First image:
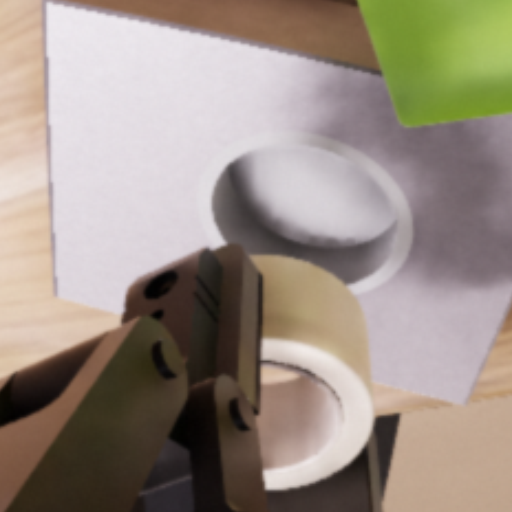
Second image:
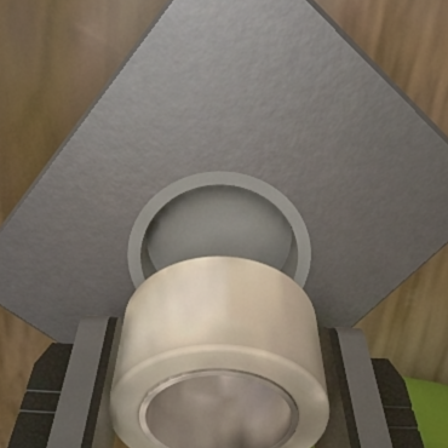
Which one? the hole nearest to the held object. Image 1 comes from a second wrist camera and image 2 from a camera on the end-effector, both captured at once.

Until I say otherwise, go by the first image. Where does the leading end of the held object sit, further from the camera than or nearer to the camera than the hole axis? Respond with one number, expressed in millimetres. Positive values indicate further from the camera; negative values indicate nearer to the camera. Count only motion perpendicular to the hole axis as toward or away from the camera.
0.6
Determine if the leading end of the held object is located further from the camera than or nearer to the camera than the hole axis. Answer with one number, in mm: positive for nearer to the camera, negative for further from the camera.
-0.6
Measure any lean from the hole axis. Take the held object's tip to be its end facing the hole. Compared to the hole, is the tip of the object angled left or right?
Left.
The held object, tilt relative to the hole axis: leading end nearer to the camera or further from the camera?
Further
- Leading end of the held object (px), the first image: (264, 334)
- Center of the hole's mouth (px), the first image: (303, 220)
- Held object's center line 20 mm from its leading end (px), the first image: (262, 409)
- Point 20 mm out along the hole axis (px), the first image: (282, 285)
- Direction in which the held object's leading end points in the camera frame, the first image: [0.05, -0.61, 0.79]
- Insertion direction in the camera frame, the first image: [0.27, -0.68, 0.68]
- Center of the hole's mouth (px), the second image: (219, 260)
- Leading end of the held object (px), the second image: (220, 327)
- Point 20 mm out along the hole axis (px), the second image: (220, 298)
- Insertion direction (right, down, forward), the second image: [-0.01, -0.46, 0.89]
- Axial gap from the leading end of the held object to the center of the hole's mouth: 33.4 mm
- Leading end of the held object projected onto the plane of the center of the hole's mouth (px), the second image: (218, 258)
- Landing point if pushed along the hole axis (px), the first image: (301, 221)
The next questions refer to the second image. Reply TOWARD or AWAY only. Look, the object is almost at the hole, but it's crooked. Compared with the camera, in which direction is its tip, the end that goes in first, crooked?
TOWARD
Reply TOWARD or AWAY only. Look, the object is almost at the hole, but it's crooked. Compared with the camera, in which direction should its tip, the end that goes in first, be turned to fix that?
AWAY
